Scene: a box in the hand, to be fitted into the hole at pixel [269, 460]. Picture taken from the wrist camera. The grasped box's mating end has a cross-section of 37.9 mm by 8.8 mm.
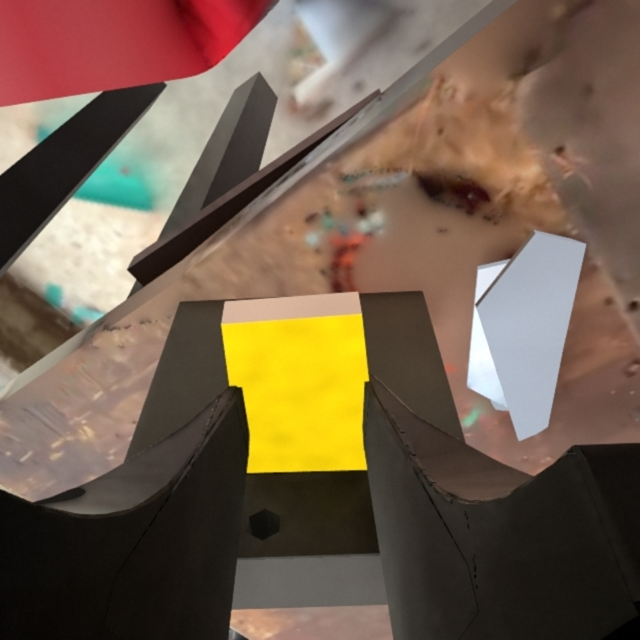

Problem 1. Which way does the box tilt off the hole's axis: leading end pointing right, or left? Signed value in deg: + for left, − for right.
3.2
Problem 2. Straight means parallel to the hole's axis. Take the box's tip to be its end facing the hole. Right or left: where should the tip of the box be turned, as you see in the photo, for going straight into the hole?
right
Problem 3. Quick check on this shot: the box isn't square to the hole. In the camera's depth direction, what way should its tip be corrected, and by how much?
Toward the camera, 1.8°
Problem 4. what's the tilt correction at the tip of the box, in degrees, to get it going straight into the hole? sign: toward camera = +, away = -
+1.8°
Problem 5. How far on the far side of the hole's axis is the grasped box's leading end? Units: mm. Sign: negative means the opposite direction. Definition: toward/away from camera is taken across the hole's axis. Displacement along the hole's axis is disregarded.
-3.2
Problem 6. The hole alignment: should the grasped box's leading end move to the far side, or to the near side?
far side
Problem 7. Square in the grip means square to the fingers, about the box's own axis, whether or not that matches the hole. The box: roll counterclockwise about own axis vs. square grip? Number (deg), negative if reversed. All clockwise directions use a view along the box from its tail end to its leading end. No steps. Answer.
1.1
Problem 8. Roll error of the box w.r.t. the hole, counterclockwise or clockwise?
counterclockwise
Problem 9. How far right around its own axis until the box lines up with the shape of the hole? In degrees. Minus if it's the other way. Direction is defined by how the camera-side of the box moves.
-2.0
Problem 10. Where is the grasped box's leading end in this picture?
(309, 458)
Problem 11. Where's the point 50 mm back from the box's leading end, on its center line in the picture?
(309, 314)
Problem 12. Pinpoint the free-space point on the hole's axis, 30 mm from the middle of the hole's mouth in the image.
(257, 381)
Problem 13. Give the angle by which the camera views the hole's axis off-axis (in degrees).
41.9 degrees
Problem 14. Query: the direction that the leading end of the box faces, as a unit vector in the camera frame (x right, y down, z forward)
[-0.01, 0.80, 0.59]
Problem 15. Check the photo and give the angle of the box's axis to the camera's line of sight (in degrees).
40.1 degrees
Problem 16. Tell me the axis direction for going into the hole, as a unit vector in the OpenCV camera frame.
[0.05, 0.82, 0.57]
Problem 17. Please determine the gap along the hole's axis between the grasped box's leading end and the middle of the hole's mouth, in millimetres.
2.3 mm
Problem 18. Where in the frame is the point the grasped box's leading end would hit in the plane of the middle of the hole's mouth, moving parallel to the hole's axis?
(310, 464)
